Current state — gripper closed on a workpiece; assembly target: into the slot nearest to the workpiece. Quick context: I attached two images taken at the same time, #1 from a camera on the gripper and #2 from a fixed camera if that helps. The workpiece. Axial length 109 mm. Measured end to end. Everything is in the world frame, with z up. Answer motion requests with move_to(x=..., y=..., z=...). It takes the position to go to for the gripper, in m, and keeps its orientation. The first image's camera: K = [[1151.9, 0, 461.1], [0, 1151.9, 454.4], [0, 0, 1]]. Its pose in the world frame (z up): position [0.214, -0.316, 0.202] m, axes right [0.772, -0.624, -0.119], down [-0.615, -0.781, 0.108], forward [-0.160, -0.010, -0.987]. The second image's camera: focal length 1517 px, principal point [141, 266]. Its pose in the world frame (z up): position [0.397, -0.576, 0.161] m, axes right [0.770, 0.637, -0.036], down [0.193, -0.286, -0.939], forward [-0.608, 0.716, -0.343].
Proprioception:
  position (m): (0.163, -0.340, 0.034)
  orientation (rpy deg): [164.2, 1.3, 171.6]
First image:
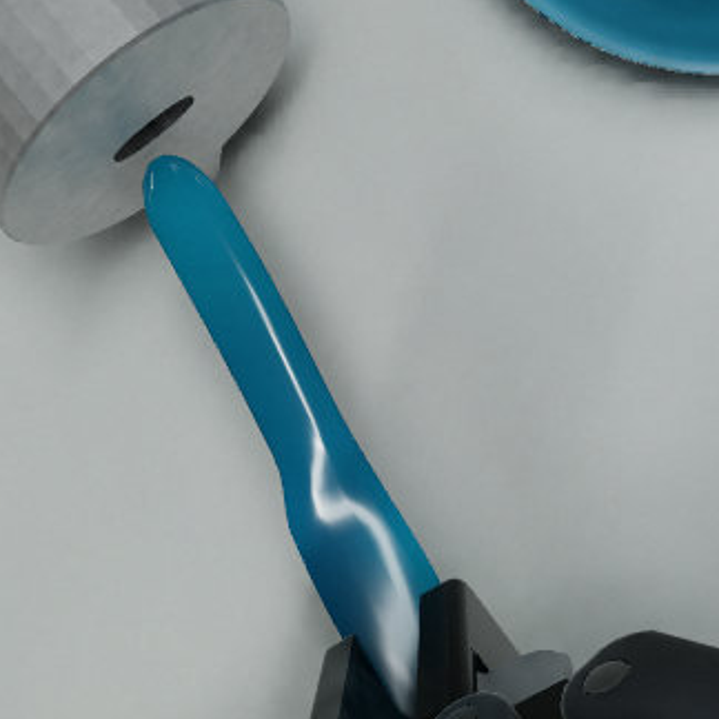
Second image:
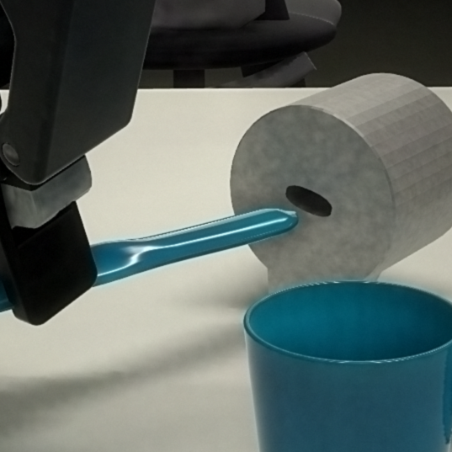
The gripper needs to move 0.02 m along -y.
move_to(x=0.163, y=-0.360, z=0.034)

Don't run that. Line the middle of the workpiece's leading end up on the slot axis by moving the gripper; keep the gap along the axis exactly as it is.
move_to(x=0.166, y=-0.340, z=0.038)

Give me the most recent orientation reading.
[164.2, 1.3, 171.6]
